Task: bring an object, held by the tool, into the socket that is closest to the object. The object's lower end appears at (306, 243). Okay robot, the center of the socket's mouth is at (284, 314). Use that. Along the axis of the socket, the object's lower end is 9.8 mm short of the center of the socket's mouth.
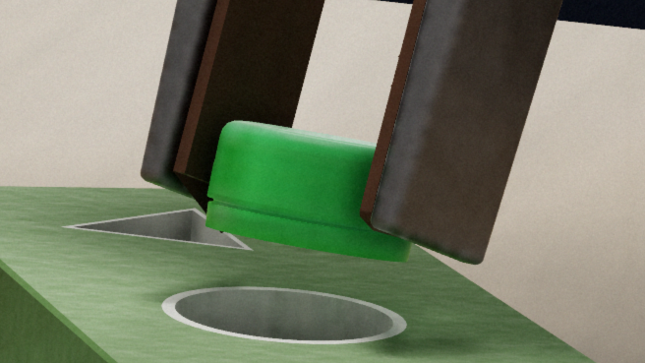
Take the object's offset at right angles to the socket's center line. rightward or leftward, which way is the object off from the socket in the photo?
rightward

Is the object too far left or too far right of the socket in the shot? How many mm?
Right, 2.3 mm

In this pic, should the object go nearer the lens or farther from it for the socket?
Nearer

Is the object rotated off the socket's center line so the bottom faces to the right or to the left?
Left

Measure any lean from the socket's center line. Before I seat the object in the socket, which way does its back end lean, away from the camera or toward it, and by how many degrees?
Away from the camera, by 9 degrees.
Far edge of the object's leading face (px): (305, 238)
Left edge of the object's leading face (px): (204, 225)
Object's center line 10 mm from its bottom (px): (318, 173)
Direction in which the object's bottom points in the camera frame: [-0.17, 0.98, 0.00]
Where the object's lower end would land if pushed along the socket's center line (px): (301, 311)
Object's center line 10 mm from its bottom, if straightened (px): (312, 174)
